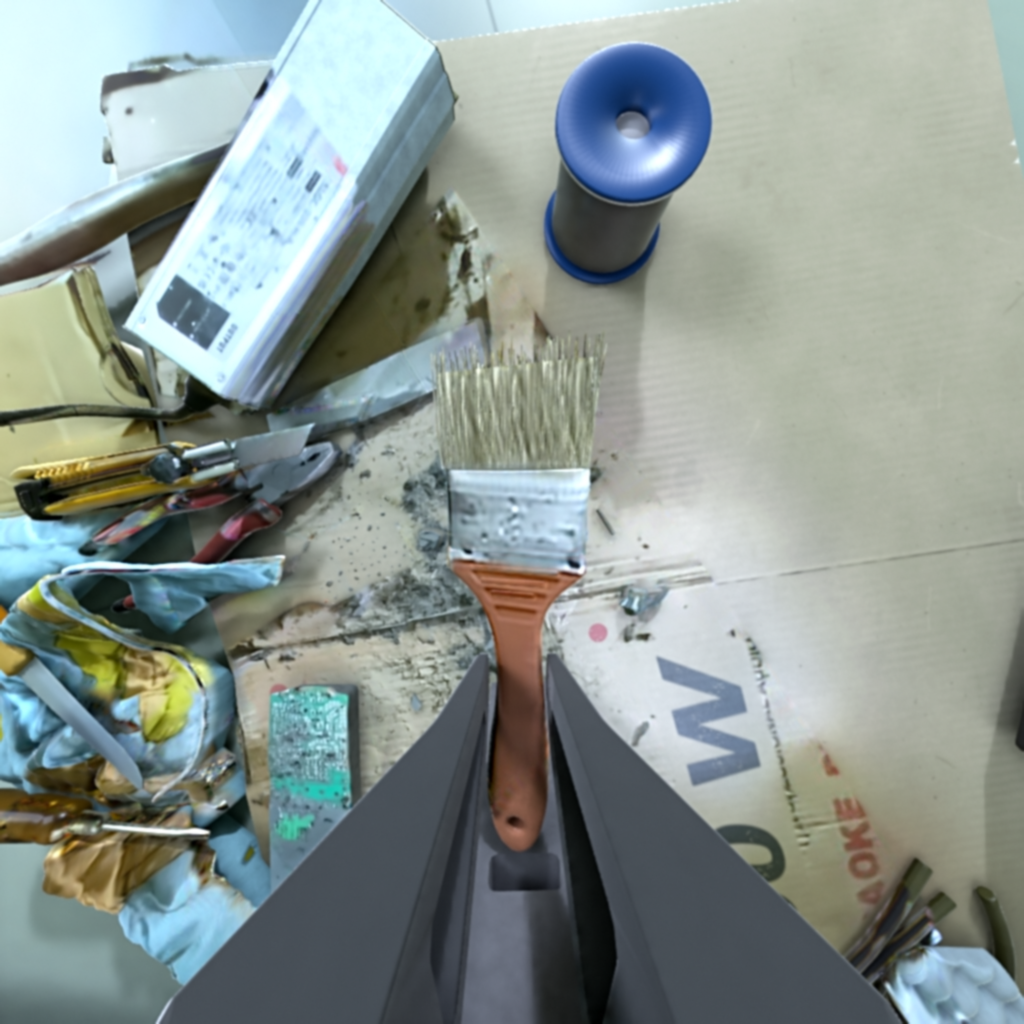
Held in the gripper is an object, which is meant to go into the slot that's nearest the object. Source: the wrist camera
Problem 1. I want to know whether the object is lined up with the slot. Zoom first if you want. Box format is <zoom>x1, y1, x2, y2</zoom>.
<zoom>390, 590, 720, 920</zoom>
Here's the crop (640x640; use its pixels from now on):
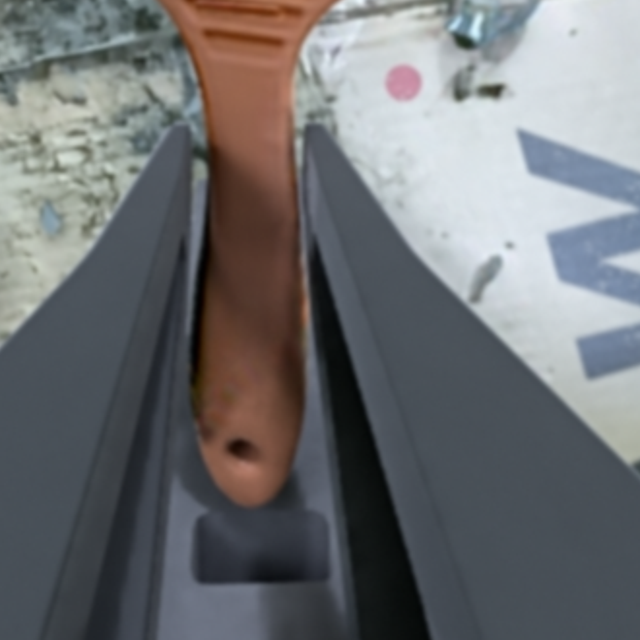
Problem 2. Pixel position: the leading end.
[248, 487]
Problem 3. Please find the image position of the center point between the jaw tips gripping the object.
[247, 152]
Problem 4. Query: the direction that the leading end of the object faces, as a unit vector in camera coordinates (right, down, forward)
[0.01, 0.98, 0.17]
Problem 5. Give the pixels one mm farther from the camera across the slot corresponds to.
6.7
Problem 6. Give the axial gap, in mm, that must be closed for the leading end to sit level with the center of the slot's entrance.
4 mm
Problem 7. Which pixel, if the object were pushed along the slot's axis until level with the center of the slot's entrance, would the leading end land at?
[249, 512]
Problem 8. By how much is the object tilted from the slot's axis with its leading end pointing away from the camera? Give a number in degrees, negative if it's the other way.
+10
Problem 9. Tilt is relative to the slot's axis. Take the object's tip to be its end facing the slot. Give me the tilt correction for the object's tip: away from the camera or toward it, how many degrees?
Toward the camera, 10°
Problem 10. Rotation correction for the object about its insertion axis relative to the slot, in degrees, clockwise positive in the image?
-13
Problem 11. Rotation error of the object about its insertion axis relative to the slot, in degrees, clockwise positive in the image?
+13
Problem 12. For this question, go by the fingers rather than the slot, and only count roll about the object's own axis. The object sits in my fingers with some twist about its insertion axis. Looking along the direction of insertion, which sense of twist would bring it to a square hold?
Counterclockwise
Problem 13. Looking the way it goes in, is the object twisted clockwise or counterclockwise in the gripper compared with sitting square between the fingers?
It's twisted clockwise in the gripper.
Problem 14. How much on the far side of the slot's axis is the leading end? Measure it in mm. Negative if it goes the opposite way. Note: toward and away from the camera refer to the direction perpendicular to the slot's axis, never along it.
+5
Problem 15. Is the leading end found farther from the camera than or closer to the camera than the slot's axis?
Farther
